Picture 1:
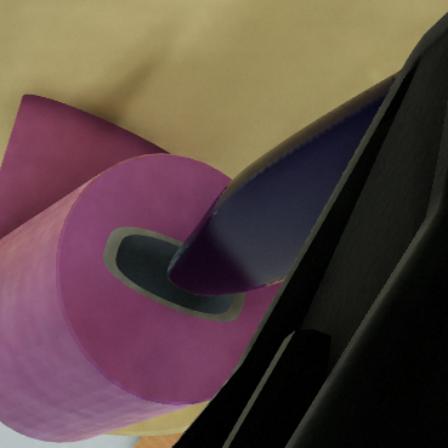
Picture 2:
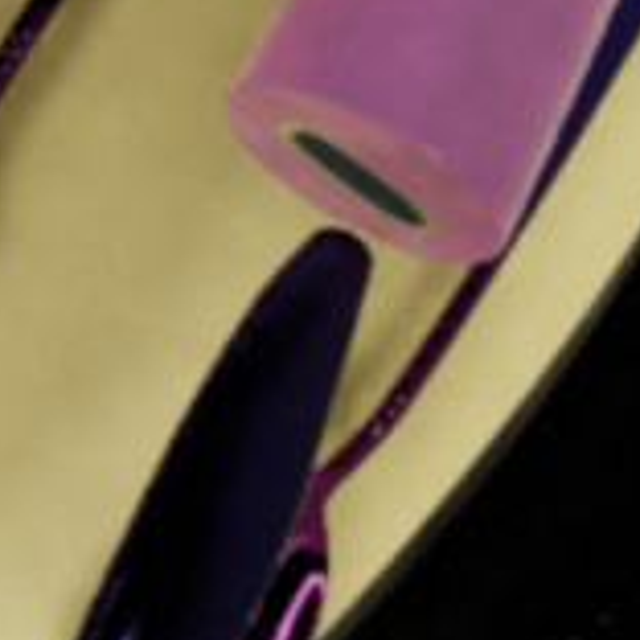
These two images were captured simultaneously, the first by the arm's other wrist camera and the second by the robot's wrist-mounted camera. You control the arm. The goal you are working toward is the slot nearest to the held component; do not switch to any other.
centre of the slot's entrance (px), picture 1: [176, 274]
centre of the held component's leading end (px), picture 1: [187, 281]
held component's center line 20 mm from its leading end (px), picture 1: [243, 245]
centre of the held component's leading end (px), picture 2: [350, 231]
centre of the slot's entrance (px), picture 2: [360, 180]
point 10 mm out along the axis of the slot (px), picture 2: [321, 252]
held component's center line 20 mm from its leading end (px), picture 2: [277, 392]
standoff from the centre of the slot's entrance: 7 mm
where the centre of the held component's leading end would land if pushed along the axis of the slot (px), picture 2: [377, 181]
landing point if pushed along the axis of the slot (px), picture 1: [166, 291]

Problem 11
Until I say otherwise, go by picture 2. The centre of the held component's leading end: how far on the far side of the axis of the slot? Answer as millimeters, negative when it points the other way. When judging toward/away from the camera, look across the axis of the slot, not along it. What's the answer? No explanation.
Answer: -2

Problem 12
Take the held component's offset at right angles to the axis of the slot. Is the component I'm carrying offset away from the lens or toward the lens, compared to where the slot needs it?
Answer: It's offset toward the lens.

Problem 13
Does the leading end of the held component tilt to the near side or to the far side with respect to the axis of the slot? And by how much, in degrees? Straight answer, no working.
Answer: 2° to the near side

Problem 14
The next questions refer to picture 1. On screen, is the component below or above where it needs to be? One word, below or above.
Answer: below

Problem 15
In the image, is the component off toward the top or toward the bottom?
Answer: Bottom

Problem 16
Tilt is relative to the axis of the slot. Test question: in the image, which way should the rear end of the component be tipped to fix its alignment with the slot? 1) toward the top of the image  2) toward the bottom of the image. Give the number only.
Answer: 2
